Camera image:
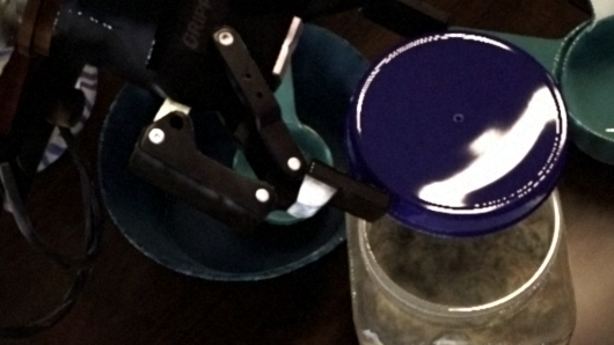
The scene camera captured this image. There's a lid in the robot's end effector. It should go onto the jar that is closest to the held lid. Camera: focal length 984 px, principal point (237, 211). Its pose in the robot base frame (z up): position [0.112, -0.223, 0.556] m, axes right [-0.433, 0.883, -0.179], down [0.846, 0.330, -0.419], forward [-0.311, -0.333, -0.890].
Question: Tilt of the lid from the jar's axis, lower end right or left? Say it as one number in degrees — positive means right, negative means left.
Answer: -5
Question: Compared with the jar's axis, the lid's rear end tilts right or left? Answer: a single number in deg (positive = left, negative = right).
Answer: -5
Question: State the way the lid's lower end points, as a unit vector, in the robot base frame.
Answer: [0.03, -0.09, -1.00]
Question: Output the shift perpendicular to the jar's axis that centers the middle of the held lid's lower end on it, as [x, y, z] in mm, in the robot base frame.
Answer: [25.4, 11.9, 0.0]
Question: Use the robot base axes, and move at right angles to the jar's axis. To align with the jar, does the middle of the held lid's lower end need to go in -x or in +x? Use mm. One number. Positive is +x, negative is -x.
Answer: 25.4
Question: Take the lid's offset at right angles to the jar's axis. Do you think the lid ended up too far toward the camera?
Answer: No
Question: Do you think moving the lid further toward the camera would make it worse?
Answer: No
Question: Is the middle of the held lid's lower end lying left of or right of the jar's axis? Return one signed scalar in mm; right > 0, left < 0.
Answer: -3.1
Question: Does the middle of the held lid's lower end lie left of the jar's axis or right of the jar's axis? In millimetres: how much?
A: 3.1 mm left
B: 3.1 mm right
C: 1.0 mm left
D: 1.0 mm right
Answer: A
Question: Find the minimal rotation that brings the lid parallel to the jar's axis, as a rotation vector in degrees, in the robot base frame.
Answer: [5, 2, 0]
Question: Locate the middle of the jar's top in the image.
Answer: (457, 217)
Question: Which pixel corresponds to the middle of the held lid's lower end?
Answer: (453, 138)
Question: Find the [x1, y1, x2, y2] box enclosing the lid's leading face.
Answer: [344, 47, 566, 237]
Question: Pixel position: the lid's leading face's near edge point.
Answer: (449, 238)
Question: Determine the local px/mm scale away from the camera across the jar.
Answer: 2.1
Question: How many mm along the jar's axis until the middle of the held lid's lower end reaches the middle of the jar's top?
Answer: 21.1 mm
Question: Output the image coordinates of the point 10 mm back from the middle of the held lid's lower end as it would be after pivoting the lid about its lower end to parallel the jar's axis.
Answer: (454, 126)
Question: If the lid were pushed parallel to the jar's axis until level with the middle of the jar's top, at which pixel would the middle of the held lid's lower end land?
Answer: (453, 160)
